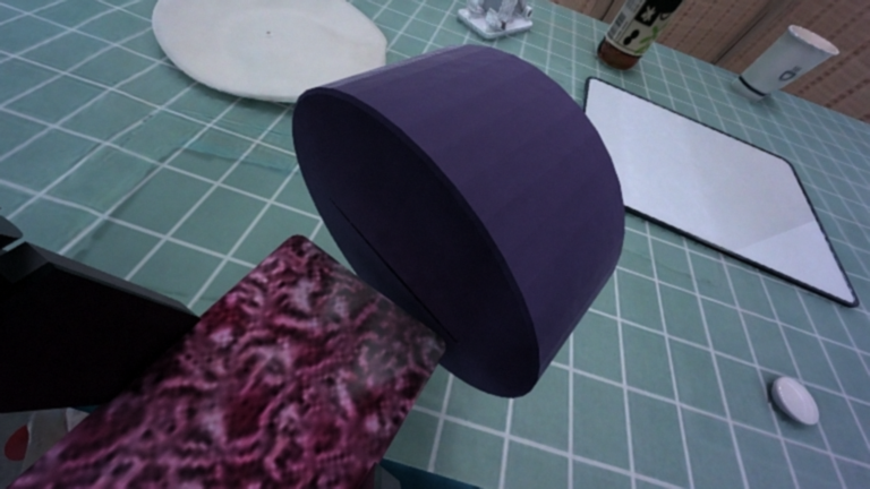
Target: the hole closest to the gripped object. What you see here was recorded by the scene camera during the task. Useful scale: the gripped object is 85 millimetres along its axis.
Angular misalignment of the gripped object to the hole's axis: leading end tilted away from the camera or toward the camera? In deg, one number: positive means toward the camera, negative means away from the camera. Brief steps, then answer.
If it were straight, the gripped object would be seen about 78° from end-on
It's seen about 77° from end-on
Its back end leans 78 - 77 = 1° toward the camera, so its leading end points away from the camera
Final answer: -1
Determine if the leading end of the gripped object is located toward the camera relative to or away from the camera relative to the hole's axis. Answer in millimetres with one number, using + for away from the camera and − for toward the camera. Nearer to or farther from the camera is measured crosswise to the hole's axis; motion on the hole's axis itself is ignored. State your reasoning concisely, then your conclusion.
Leading end at (371, 285), hole at (389, 267)
Gap along the axis ≈ 5.8 mm
Pushed straight in, it lands at (386, 274)
Its miss has a component of 6.1 px away from the camera
Scale that way ≈ 0.97 px/mm
Offset = 6.1 / 0.97 = 6.3 mm
Final answer: +6.3
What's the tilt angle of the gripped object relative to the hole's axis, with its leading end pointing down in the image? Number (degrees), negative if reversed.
-13
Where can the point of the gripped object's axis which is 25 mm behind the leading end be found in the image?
(306, 362)
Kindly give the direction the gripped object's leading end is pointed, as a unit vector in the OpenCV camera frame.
[0.54, -0.70, 0.47]
